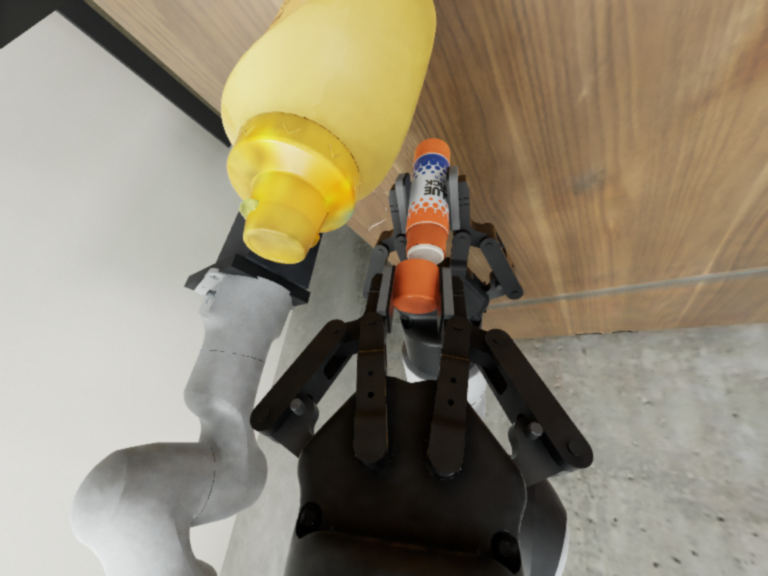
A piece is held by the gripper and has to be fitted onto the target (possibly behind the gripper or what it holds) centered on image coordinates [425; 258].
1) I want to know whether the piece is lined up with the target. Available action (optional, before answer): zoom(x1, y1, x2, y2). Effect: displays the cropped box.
zoom(350, 210, 460, 320)
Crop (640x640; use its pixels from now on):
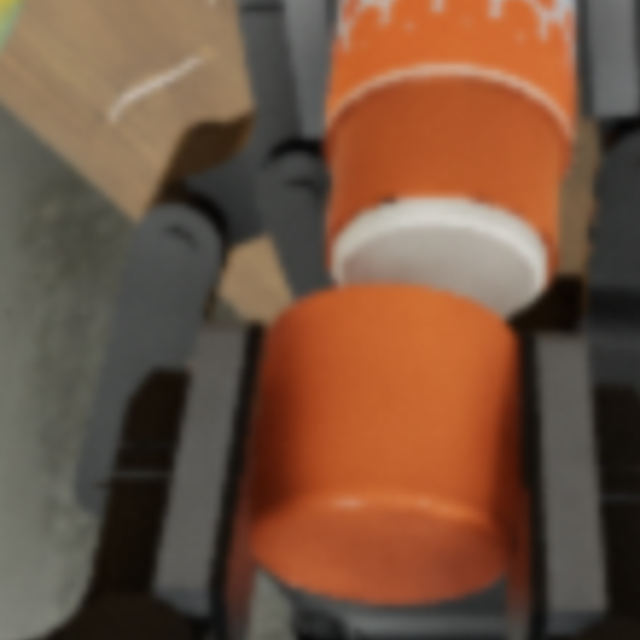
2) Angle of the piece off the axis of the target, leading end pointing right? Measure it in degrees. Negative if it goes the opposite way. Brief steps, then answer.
Leading end at x=390, y=350
20 mm back along its center line: x=381, y=518
If it were straight, that would be at x=379, y=517
The difference has a component of 2.4 px right
At about 9.77 px/mm, that's 2.4 / 9.77 = 0.2 mm
Its tail end leans asin(0.2 / 20) = 1° that way, so its leading end points left
So: -1
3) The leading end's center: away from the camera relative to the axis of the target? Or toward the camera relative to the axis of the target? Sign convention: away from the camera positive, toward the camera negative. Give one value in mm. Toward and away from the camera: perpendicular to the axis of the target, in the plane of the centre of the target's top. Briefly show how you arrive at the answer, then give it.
Leading end at x=390, y=350, target at x=438, y=280
Gap along the axis ≈ 6.2 mm
Pushed straight on, it lands at x=394, y=301
Its miss has a component of 22.8 px away from the camera
Scale that way ≈ 4.95 px/mm
Offset = 22.8 / 4.95 = 4.6 mm
So: 4.6
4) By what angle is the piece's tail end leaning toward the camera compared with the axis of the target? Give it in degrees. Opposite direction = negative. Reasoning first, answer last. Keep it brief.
Leading end at x=390, y=350
20 mm back along its center line: x=381, y=518
If it were straight, that would be at x=379, y=517
The difference has a component of 0.4 px away from the camera
At about 3.99 px/mm, that's 0.4 / 3.99 = 0.1 mm
Its tail end leans asin(0.1 / 20) = 0° that way
So: 0
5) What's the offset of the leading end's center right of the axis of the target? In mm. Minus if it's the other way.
-4.7
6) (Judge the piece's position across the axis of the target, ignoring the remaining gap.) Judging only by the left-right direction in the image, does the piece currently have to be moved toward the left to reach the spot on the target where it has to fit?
No
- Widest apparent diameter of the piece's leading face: 254 px
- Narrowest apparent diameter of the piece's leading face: 127 px
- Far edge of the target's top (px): x=434, y=335
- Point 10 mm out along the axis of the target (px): x=434, y=361
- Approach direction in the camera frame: [0.11, -0.89, 0.44]
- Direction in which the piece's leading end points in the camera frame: [0.10, -0.89, 0.43]
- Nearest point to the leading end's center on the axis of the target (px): x=436, y=330
